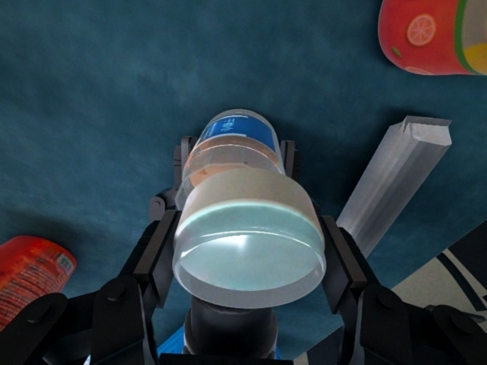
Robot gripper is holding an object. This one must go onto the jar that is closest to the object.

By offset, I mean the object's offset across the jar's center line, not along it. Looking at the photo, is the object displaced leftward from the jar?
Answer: No
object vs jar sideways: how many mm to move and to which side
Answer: 9.7 mm, left
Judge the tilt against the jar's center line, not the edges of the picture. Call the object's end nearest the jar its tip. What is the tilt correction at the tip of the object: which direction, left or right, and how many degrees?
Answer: Right, 2°
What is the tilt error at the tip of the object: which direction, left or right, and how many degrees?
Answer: Left, 2°
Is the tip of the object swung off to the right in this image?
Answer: No.
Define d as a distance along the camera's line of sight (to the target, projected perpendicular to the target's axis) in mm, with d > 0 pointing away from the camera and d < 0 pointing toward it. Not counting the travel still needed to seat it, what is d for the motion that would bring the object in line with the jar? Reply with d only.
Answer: -2.0
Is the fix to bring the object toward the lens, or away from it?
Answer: Toward the lens, 2.0 mm.
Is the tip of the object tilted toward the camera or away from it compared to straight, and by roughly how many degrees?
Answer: Toward the camera, 3°
